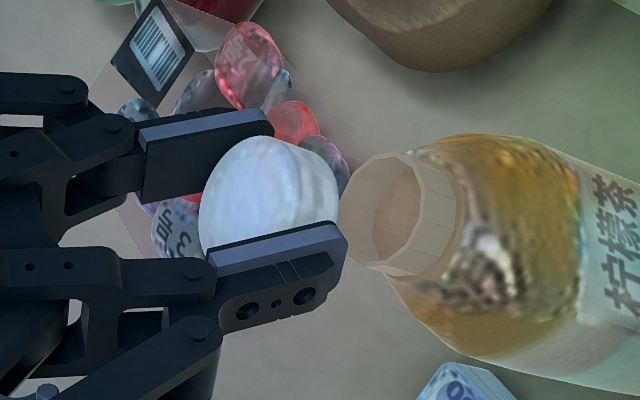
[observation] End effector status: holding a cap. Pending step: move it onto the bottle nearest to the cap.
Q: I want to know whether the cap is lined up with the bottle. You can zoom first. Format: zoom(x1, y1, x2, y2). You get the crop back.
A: zoom(190, 50, 460, 320)
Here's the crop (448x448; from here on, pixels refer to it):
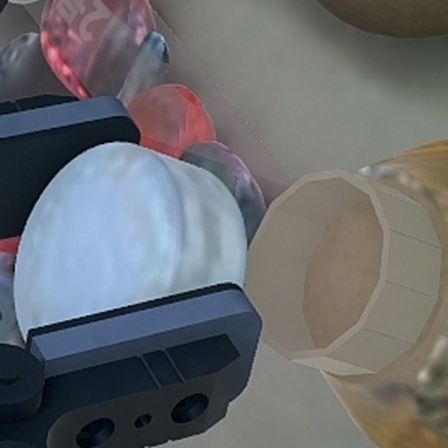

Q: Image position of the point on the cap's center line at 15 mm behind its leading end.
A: (97, 259)

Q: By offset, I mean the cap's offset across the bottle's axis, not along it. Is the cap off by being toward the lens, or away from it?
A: Away from the lens, 7.8 mm.

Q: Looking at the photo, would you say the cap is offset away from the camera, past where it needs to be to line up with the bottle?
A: Yes

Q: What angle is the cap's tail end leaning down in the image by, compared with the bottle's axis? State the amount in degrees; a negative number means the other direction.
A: -1

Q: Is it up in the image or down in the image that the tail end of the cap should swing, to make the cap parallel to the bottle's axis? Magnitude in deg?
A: down, 1 degree

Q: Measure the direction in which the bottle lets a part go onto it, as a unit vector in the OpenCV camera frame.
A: [0.70, 0.22, 0.68]

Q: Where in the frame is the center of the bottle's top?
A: (314, 263)

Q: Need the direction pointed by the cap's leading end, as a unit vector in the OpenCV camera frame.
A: [0.70, 0.23, 0.67]

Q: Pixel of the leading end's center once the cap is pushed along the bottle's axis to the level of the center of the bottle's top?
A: (265, 310)

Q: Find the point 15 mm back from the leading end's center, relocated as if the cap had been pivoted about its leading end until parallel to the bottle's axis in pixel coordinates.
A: (97, 260)

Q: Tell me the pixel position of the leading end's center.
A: (164, 280)
